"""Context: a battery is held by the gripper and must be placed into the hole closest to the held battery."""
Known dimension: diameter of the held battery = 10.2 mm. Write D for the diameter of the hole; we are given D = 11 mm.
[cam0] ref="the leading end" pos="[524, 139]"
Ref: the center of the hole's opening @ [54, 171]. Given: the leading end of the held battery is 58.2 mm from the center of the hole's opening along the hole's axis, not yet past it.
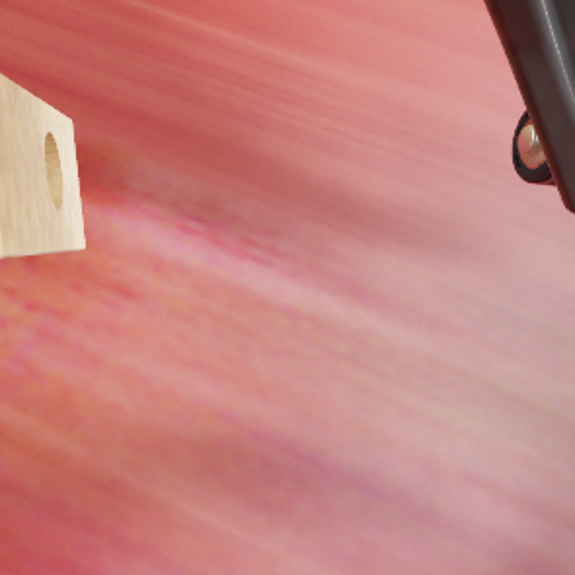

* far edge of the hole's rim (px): [61, 170]
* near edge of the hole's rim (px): [45, 171]
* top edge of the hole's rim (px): [49, 131]
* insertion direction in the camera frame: [-0.97, 0.11, 0.20]
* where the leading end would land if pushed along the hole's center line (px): [46, 196]
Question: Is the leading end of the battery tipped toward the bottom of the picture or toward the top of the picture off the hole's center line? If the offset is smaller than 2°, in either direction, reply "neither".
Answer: up
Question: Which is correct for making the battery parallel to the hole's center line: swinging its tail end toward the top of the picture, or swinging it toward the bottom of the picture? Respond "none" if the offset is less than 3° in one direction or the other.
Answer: up
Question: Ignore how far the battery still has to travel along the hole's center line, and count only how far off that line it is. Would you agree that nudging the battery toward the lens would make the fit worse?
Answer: Yes
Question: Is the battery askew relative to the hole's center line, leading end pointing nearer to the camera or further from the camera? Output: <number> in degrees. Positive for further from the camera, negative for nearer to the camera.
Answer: -15
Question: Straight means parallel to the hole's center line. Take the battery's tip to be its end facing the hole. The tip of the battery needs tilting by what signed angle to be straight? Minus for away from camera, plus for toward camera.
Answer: -15°
